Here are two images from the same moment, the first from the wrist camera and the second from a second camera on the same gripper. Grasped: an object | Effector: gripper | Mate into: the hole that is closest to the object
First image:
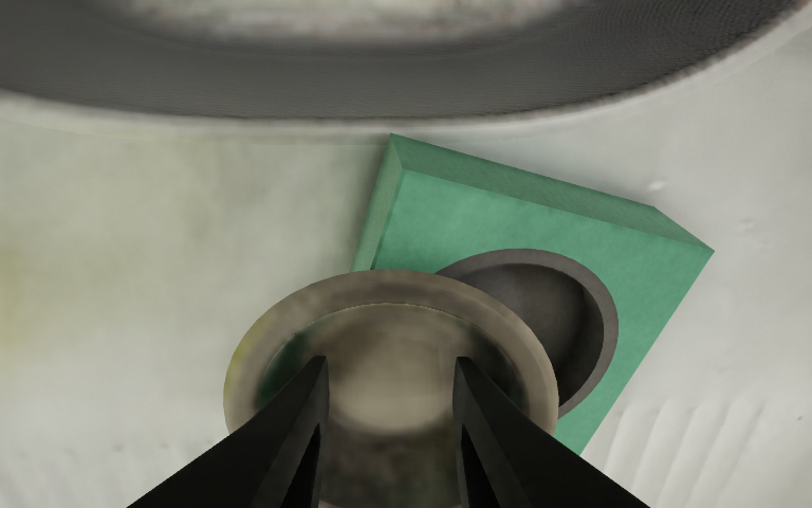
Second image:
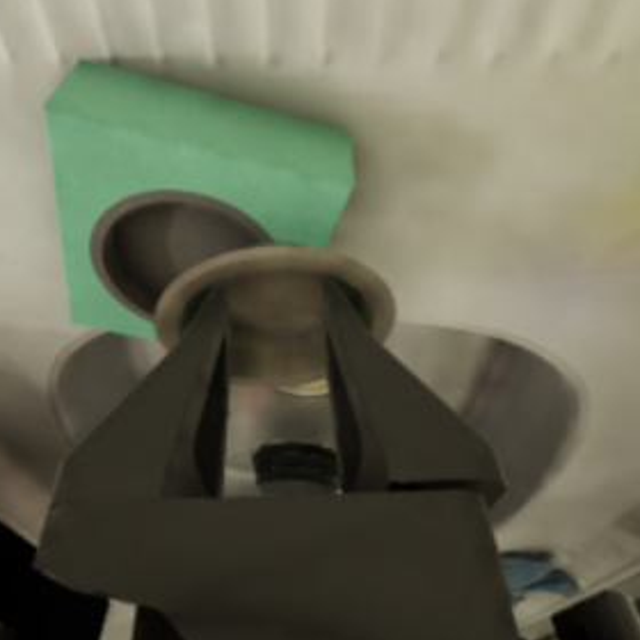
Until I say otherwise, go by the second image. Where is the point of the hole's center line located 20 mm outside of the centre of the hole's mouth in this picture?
(175, 320)

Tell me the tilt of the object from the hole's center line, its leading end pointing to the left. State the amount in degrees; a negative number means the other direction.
8

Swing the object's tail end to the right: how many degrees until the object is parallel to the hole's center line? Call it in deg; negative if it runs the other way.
-8

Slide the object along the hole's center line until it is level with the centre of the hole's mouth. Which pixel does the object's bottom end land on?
(274, 278)

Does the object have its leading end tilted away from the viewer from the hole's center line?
no

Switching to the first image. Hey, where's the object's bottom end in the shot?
(393, 369)

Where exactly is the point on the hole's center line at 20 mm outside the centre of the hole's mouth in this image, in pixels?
(524, 417)

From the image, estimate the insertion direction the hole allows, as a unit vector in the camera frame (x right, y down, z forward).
[-0.12, -0.48, 0.87]

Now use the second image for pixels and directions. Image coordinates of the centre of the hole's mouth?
(188, 272)

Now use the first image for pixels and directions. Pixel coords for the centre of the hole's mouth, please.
(499, 356)

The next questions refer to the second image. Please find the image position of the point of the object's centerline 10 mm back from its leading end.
(274, 311)

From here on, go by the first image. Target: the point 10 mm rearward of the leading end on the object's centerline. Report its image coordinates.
(392, 397)

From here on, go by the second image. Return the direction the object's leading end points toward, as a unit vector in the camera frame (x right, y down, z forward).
[-0.05, -0.81, 0.59]

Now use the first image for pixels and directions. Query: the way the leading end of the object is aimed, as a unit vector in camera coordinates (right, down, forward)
[0.00, -0.41, 0.91]

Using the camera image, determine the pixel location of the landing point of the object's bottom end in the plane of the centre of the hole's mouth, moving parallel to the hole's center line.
(391, 359)

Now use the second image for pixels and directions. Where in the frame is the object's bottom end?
(273, 286)

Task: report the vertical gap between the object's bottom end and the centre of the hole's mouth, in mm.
4

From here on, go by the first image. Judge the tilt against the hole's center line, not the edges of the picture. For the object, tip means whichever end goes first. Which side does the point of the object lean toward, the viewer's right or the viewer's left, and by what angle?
The viewer's right, 5°

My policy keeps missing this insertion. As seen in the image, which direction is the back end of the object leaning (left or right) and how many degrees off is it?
Left, 5 degrees

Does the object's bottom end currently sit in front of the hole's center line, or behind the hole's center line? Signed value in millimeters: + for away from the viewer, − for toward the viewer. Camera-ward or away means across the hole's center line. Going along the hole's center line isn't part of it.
-9

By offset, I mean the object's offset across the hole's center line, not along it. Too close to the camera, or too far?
Too close.
